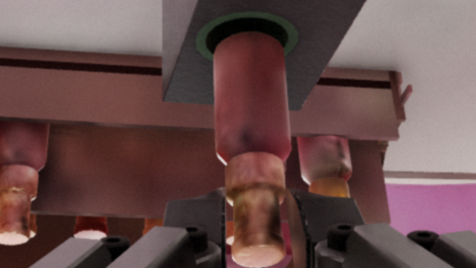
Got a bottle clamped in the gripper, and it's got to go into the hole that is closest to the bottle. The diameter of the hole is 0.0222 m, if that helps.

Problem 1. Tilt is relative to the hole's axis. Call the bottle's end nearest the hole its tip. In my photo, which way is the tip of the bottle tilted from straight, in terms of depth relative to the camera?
Away from the camera
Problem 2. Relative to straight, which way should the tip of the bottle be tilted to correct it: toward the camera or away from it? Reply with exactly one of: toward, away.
toward
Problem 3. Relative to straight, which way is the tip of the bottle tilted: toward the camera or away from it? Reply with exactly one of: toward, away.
away
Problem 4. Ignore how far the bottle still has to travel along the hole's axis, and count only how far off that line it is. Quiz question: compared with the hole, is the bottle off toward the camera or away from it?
Away from it
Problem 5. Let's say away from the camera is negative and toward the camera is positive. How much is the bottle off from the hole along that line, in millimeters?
-1.7 mm
